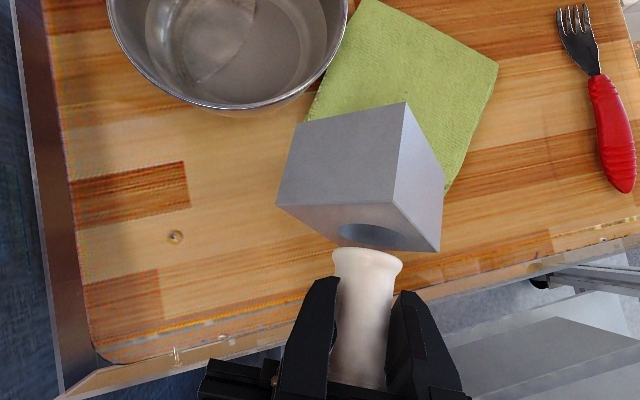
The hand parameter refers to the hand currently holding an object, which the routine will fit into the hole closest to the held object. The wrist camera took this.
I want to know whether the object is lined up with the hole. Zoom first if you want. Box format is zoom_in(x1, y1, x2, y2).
zoom_in(220, 140, 480, 400)
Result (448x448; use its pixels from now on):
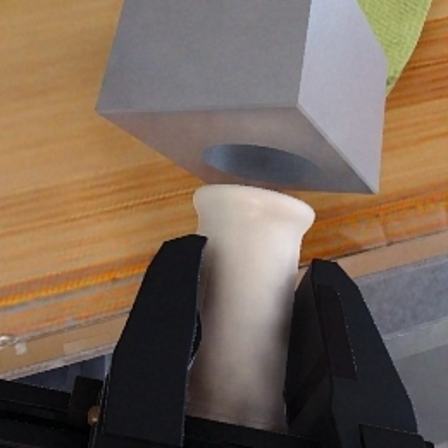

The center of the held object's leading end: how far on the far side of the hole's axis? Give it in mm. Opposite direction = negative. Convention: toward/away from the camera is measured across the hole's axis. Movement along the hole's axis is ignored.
-0.7

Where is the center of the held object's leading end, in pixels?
(253, 201)

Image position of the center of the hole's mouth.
(260, 165)

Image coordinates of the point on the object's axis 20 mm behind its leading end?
(241, 282)

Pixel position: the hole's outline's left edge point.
(201, 155)

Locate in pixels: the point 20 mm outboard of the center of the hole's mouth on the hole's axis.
(248, 242)

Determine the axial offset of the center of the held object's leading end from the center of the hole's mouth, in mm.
9.8
